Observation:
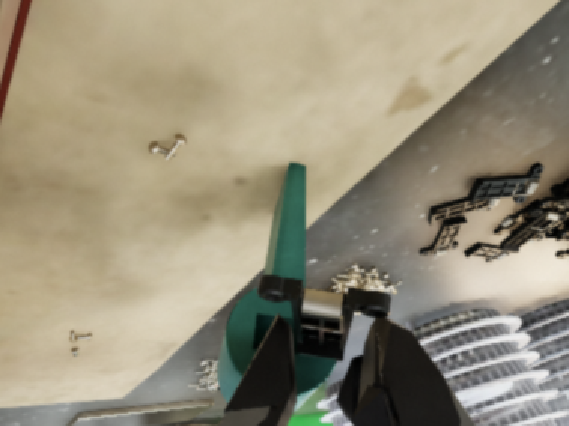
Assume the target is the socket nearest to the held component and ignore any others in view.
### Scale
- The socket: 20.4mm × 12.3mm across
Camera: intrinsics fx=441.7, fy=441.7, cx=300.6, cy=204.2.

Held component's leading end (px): (320, 346)
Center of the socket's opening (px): (284, 334)
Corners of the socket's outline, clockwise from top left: (256, 313), (314, 321), (313, 356), (252, 348)
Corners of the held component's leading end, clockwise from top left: (299, 332), (345, 339), (342, 361), (296, 354)
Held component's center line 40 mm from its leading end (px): (322, 310)
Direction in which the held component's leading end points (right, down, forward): [0.03, 0.50, 0.87]
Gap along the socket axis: 8.2 mm
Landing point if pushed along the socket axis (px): (314, 354)
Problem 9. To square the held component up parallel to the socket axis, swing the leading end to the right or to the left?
Left
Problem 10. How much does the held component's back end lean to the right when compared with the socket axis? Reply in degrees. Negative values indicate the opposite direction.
-14
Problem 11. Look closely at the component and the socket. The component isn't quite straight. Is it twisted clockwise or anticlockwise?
clockwise
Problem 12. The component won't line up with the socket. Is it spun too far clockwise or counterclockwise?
It's spun 6° too far clockwise.
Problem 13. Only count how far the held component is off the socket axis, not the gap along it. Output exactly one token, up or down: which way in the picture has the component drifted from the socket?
down
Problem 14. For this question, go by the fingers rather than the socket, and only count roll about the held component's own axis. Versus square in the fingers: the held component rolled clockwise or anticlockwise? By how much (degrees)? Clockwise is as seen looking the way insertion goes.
Clockwise, 8°
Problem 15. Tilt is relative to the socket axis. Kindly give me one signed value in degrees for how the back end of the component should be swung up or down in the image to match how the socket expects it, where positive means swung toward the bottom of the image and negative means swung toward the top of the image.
-7°
